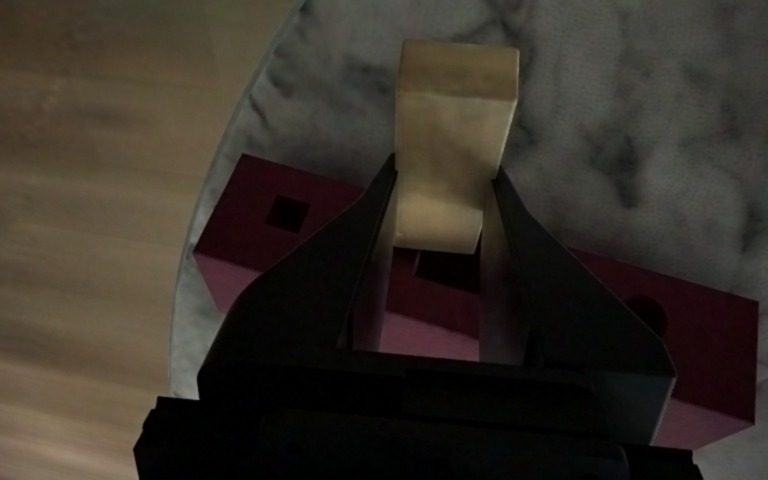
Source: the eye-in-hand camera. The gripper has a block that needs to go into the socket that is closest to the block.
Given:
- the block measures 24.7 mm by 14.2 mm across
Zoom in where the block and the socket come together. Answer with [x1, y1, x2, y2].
[170, 0, 550, 380]
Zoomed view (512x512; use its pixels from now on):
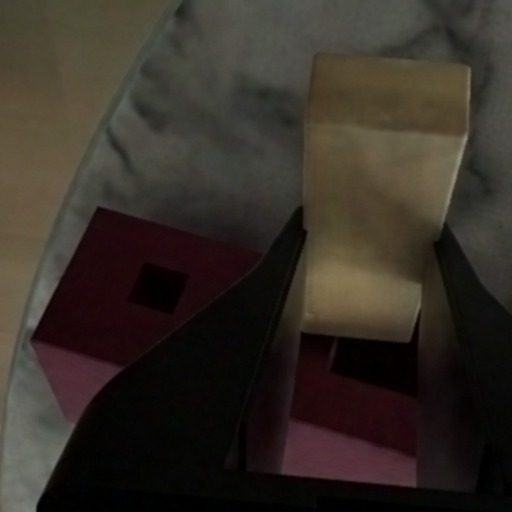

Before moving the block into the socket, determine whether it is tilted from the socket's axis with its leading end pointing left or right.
right

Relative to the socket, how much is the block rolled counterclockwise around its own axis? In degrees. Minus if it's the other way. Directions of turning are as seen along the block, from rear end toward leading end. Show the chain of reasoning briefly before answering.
Across its leading end, its midline runs from [304, 306] to [411, 316]
Matched to the socket, that would run from [306, 297] to [410, 325]
So it's rolled about 11° counterclockwise
=> 11

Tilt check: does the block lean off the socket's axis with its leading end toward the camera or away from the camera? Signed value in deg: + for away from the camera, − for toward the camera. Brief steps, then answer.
Leading end at [357, 311]
50 mm back along its center line: [375, 186]
If it were straight, that would be at [390, 176]
The difference has a component of 13.5 px toward the camera
At about 4.48 px/mm, that's 13.5 / 4.48 = 3.0 mm
Its rear end leans asin(3.0 / 50) = 3° that way, so its leading end points away from the camera
=> 3

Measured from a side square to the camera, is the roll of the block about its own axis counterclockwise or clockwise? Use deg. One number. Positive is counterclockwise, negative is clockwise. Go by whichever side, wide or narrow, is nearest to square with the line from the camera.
3

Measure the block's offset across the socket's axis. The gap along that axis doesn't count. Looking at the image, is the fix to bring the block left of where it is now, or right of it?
The fix is to bring it right.

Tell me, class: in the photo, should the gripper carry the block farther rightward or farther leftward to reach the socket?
It should carry it farther rightward.

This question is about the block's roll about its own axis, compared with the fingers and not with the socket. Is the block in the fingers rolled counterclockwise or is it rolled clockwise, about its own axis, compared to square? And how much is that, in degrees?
1° clockwise

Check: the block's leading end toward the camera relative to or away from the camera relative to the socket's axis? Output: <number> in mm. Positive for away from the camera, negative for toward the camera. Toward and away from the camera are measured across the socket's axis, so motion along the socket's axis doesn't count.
6.2

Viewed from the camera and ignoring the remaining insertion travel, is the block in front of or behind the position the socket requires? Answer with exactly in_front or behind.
behind

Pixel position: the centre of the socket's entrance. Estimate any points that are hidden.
[390, 356]

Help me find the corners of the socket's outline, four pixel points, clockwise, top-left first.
[343, 310], [453, 343], [438, 404], [324, 370]

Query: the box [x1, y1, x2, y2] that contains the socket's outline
[324, 310, 453, 404]

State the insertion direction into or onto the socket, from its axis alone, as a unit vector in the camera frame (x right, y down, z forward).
[-0.05, 0.47, 0.88]

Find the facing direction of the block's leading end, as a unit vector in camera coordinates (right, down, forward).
[0.01, 0.43, 0.90]

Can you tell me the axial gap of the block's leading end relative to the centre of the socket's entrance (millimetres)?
5.1

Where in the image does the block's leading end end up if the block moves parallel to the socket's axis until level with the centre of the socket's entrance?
[355, 321]
